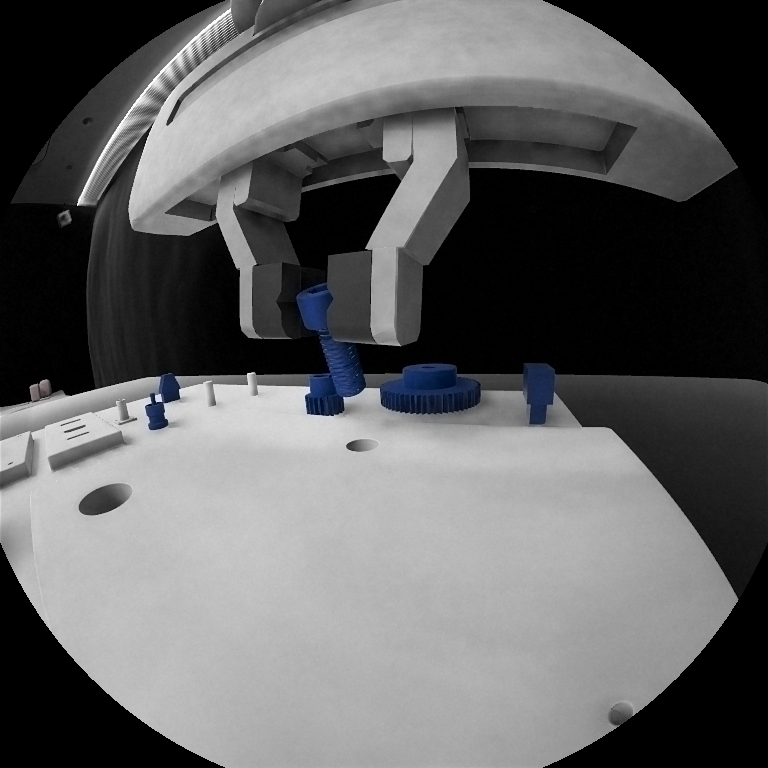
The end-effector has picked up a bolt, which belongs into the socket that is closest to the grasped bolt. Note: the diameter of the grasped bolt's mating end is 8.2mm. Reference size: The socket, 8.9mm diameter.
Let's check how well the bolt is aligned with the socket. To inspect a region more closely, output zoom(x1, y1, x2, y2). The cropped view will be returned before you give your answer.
zoom(200, 290, 460, 550)
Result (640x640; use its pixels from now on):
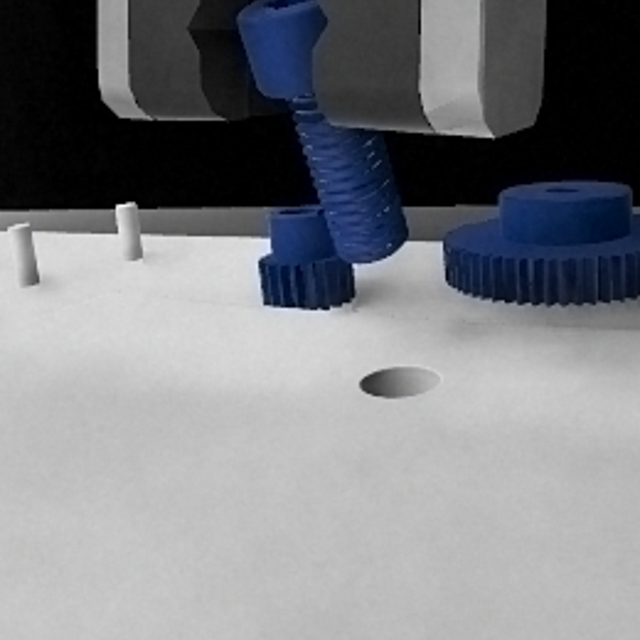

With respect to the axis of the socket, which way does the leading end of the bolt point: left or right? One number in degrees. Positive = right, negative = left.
10

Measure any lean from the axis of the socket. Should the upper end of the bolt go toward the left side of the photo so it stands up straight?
No

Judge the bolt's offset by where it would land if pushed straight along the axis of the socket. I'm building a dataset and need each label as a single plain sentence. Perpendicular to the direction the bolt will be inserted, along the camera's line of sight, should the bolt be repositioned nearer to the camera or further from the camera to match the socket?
It should be repositioned nearer to the camera.

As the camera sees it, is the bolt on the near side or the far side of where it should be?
the far side

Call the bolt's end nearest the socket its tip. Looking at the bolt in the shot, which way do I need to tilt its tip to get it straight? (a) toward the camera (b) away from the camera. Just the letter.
a

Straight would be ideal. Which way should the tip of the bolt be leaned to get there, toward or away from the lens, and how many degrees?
Toward the lens, 21°

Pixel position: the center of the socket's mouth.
[400, 380]

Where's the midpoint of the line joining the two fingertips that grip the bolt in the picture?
[309, 131]

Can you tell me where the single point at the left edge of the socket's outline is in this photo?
[360, 383]

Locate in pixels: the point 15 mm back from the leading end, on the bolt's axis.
[336, 118]

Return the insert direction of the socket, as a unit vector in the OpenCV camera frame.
[0.06, 0.98, 0.19]

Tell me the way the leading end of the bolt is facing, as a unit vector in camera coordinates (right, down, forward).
[0.19, 0.83, 0.53]

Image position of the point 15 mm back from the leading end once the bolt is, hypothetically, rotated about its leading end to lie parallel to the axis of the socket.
[362, 104]

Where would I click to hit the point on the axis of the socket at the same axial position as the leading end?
[388, 242]

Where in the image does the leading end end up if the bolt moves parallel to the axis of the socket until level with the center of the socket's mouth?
[385, 377]
